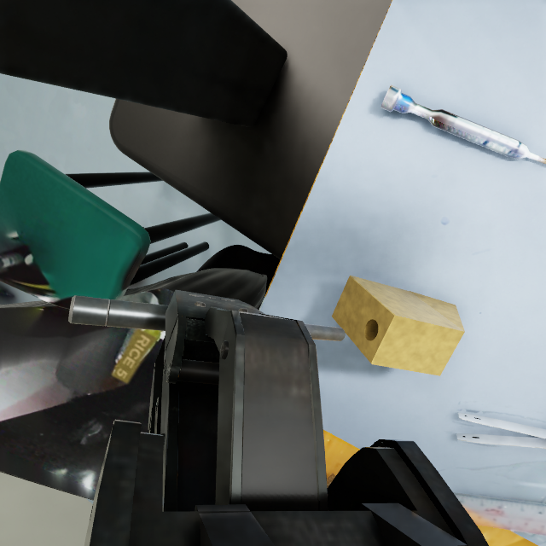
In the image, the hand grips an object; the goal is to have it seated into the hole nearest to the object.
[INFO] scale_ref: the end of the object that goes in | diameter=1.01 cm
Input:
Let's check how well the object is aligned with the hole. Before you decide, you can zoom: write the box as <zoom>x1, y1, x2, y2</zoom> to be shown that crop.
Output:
<zoom>290, 290, 390, 390</zoom>
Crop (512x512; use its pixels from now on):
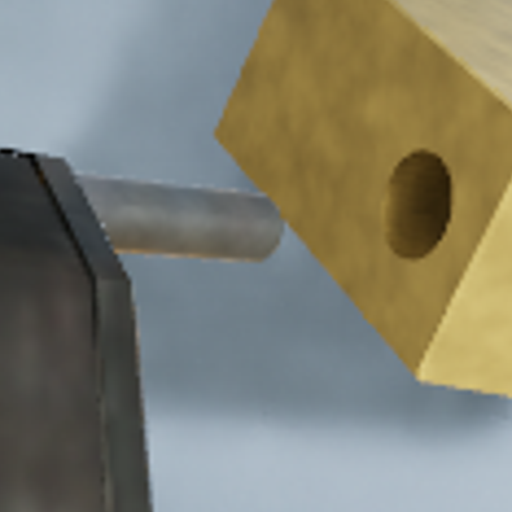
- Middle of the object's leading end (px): (266, 228)
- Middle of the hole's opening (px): (416, 204)
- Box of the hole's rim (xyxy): [381, 150, 452, 260]
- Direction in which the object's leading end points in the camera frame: [0.90, 0.14, 0.41]
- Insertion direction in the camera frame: [0.90, 0.23, 0.37]
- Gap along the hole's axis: 17.2 mm
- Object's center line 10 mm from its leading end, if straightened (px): (177, 210)
